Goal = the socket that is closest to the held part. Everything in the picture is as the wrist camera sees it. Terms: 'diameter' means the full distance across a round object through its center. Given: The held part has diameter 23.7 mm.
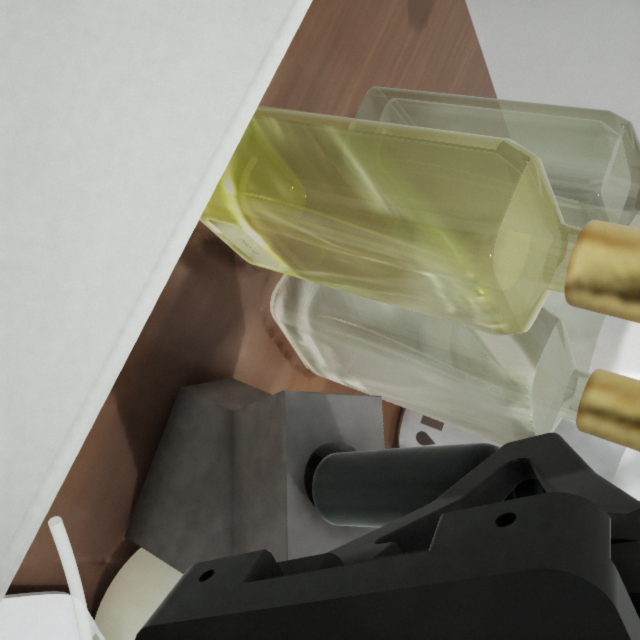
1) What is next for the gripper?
Tilt the held part's rear end 3.8 degrees up in the image and 13.8 degrees closer to the camera, pivoting on its leading end. Shift the held part 3 mm up in the image and 2 mm farther from the camera. Then slide it straight in.

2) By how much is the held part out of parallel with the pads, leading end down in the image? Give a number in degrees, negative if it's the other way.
0.4

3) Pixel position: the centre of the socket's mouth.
[337, 479]

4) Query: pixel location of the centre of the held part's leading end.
[335, 488]

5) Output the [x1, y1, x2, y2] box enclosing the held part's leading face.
[309, 453, 360, 524]

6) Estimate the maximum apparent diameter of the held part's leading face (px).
72 px

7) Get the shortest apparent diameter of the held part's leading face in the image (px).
51 px

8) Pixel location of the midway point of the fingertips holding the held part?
[549, 478]

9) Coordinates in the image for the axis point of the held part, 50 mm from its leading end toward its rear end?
[454, 487]

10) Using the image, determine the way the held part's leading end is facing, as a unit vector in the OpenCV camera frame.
[-0.65, 0.19, 0.73]

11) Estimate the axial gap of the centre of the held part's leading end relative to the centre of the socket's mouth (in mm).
3 mm

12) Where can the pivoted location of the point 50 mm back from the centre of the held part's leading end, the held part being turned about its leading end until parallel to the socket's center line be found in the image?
[421, 479]

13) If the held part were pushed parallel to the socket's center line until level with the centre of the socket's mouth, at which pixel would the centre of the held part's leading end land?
[332, 489]
